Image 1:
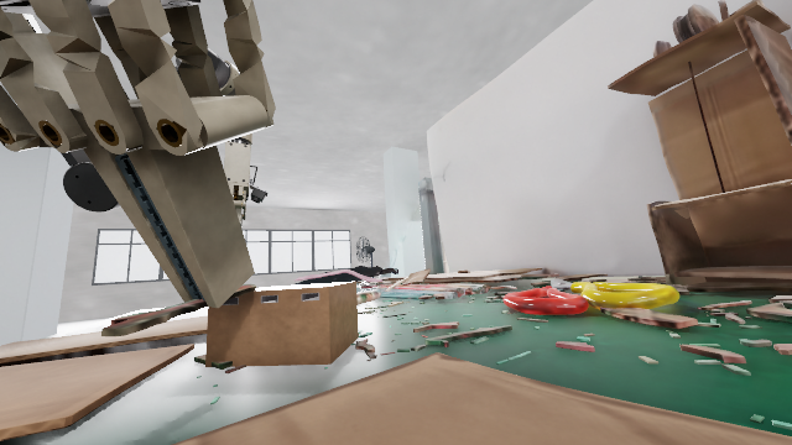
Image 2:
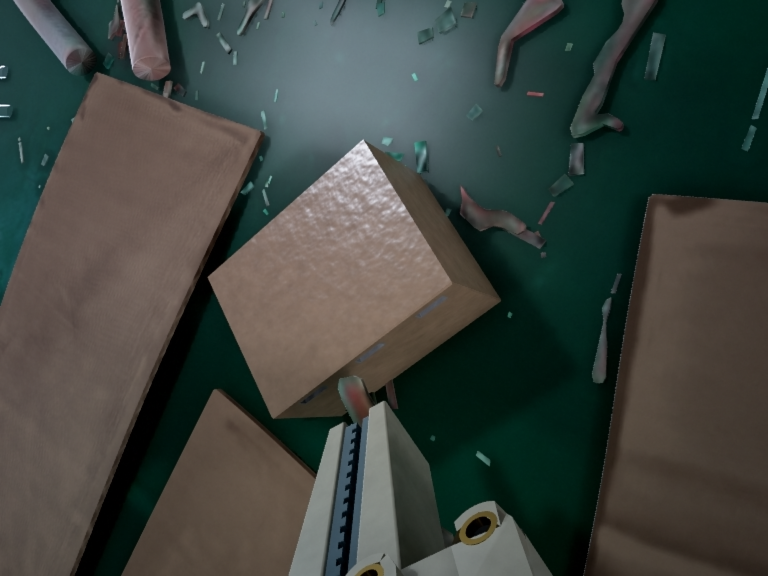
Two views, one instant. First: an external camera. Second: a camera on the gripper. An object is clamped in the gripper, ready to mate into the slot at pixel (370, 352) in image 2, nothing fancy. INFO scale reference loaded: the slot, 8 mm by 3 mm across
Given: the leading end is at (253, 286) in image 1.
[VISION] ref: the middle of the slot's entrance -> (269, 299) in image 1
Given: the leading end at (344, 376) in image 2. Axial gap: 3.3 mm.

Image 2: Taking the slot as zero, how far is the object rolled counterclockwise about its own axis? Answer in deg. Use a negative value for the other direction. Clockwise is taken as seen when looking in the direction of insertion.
-10

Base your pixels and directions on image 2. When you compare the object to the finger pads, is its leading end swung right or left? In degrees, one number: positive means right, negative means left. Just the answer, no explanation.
-3

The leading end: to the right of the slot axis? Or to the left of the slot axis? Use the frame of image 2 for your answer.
left

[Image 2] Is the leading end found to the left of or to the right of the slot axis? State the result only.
left

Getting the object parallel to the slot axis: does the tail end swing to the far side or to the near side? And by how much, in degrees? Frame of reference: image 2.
near side, 8 deg

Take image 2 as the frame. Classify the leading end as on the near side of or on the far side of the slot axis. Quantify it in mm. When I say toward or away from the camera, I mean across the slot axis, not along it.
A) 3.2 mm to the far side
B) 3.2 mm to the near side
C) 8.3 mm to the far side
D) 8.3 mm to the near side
B
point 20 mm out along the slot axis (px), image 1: (240, 304)
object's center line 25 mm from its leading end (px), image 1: (208, 300)
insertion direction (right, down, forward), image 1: [0.13, 0.16, 0.98]
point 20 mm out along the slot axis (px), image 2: (407, 421)
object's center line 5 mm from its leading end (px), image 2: (354, 393)
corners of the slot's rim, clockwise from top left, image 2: (355, 361), (378, 343), (384, 344), (361, 361)
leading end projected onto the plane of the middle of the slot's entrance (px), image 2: (338, 365)
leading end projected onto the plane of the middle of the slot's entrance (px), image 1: (257, 285)

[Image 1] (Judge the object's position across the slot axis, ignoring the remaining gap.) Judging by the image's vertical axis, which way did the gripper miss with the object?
Up

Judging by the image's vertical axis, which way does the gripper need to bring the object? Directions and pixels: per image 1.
Down
